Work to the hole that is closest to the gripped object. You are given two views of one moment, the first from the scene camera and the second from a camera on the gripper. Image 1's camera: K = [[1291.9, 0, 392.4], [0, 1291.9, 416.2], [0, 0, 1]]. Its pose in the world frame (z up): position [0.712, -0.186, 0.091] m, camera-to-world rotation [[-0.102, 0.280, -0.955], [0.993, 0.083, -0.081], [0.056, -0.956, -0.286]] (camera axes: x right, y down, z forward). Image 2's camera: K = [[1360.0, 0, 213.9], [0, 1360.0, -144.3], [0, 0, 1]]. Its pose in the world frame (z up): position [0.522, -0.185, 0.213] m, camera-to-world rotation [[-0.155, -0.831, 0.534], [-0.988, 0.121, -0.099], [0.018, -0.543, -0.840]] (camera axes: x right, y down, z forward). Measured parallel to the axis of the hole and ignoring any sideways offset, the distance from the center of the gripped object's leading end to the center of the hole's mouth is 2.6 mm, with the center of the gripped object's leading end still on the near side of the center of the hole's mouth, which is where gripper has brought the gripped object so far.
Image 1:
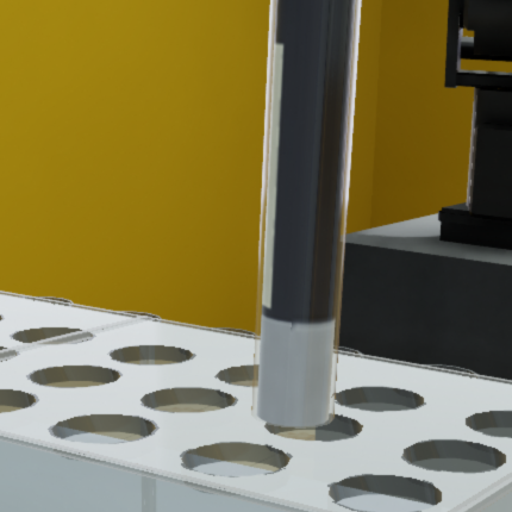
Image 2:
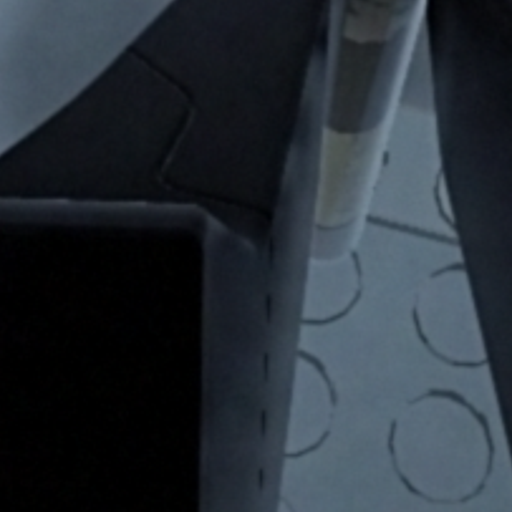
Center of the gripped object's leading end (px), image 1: (292, 415)
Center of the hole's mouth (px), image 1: (314, 427)
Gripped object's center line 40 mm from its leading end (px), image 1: (312, 56)
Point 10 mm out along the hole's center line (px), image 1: (317, 345)
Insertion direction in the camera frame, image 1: [-0.06, 0.96, 0.29]
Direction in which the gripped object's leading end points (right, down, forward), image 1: [-0.08, 0.95, 0.30]
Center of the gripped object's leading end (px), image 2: (322, 227)
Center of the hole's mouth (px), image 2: (313, 272)
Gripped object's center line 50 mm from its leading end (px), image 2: (356, 55)
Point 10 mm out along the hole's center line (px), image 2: (320, 247)
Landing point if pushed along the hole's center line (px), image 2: (320, 233)
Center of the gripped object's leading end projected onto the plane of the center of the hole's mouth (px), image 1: (291, 437)
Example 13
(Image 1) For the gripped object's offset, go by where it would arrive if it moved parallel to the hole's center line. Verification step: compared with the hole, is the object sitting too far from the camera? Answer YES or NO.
NO
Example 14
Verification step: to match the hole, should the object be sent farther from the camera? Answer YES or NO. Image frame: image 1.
YES
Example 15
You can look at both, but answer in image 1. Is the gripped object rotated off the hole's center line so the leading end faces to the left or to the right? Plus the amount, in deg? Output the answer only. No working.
Left, 1°
